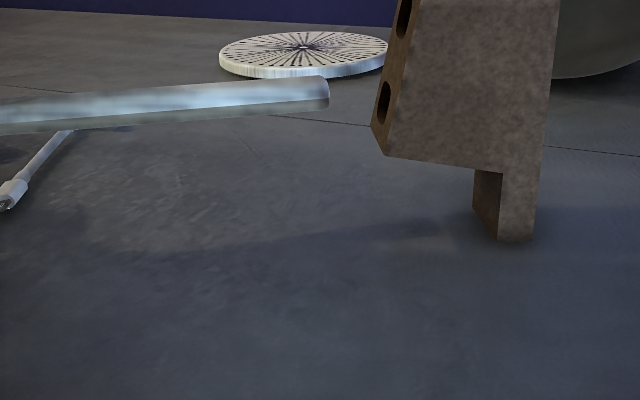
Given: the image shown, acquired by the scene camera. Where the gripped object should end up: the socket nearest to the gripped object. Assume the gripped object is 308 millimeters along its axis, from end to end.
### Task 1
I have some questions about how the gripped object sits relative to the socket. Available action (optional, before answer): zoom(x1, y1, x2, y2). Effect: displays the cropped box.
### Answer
zoom(200, 0, 460, 260)
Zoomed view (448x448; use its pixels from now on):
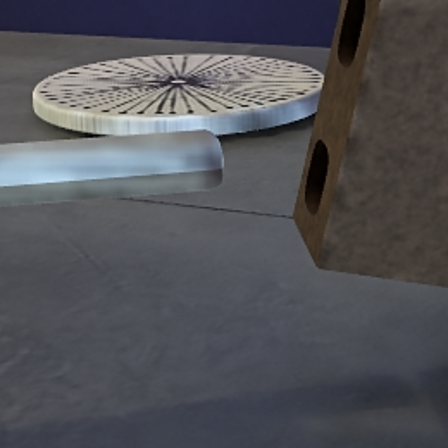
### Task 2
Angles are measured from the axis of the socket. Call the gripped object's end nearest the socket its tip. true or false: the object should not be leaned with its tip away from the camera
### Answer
true
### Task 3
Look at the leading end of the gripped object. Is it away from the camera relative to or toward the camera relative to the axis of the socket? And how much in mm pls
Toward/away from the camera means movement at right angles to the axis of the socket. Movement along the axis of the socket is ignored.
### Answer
away, 5 mm
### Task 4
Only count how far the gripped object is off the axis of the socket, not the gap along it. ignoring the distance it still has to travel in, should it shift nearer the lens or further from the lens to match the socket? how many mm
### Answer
nearer the lens, 5 mm
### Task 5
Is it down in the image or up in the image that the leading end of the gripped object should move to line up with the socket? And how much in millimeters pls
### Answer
down, 1 mm
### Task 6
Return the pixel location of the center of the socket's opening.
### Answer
(316, 177)
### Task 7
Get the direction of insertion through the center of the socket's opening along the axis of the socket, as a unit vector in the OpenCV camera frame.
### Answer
[0.98, 0.13, 0.16]
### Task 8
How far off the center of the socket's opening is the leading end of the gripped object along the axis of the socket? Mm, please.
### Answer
16 mm
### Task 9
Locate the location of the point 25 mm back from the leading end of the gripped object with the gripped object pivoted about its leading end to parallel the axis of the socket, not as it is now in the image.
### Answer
(65, 134)
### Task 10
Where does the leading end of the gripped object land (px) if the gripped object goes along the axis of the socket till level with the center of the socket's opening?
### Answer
(309, 173)
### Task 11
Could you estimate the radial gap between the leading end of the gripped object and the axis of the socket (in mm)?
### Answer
5 mm
